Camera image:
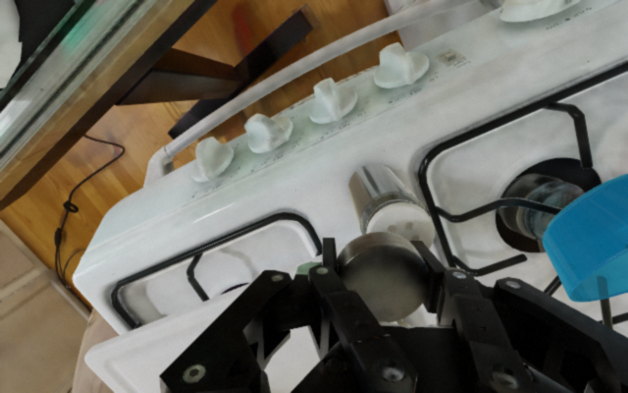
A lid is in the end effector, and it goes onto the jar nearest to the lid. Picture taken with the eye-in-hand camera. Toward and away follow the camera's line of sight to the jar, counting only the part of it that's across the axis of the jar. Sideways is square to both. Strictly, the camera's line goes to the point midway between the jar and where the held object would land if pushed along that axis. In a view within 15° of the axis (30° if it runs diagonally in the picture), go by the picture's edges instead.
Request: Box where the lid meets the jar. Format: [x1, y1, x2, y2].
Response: [250, 160, 450, 360]
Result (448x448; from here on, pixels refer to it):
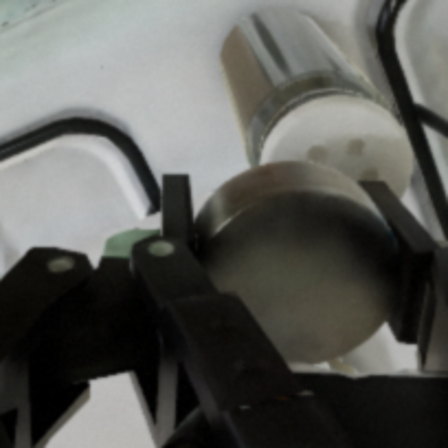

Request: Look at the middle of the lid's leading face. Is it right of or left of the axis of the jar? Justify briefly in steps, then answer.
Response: Leading end at (284, 246), jar at (338, 173)
Gap along the axis ≈ 25.1 mm
Pushed straight on, it lands at (265, 190)
Its miss has a component of 73.3 px left
Scale that way ≈ 3.87 px/mm
Offset = 73.3 / 3.87 = 18.9 mm
=> left

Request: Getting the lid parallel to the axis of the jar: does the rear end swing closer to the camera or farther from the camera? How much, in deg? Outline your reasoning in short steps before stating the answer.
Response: If it were straight, the lid would be seen about 36° from end-on
It's seen about 35° from end-on
Its rear end leans 36 - 35 = 1° closer to the camera, so its leading end points farther from the camera
=> farther, 1°
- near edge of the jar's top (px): (311, 110)
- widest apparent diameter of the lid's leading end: 194 px
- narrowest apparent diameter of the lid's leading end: 164 px
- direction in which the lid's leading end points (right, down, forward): [0.01, -0.33, 0.95]
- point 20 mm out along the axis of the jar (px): (362, 215)
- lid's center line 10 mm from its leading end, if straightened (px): (293, 274)
